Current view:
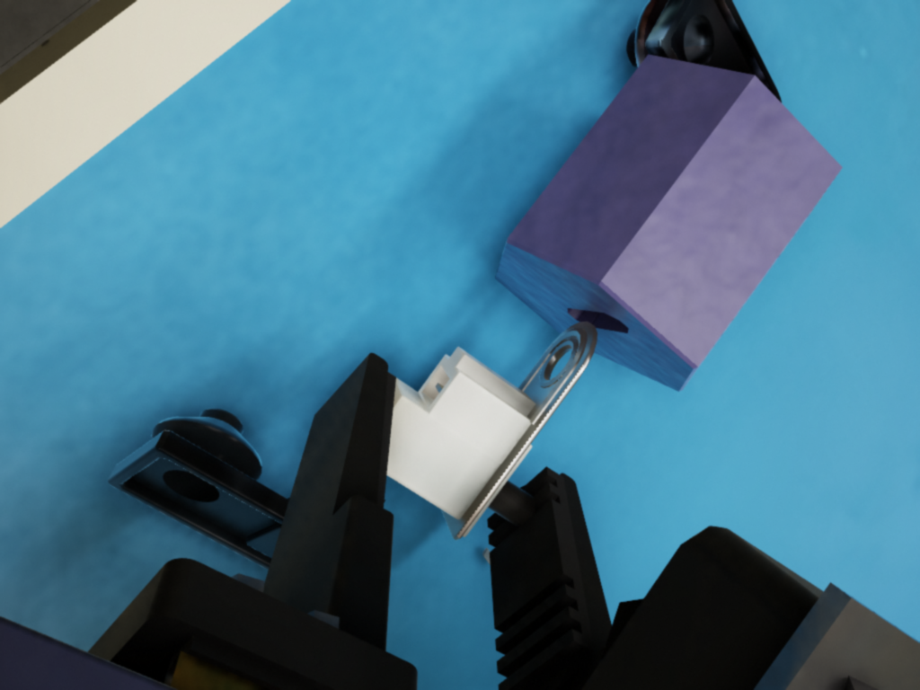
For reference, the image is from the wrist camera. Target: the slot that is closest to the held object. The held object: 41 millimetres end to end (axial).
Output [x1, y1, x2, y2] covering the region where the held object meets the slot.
[310, 210, 680, 580]
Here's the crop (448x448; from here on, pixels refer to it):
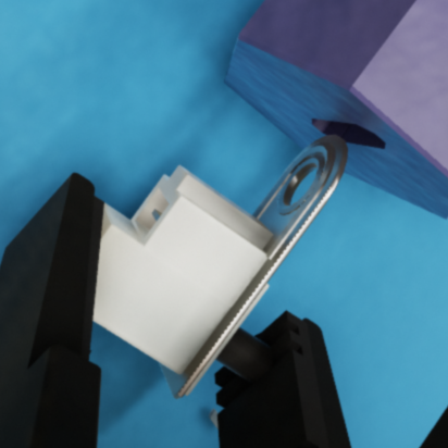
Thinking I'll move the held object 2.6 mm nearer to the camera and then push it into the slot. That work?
Not yet. Tilt the held object's tail end 9° nearer to the camera, pivoting on its leading end. Then make that move, and slide it straight in.
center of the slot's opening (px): (346, 133)
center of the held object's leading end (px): (340, 137)
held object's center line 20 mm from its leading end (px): (253, 254)
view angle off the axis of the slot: 78°
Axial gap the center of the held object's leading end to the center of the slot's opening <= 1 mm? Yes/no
yes
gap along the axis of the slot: 0.4 mm
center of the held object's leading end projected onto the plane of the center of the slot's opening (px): (342, 134)
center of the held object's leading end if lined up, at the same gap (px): (344, 135)
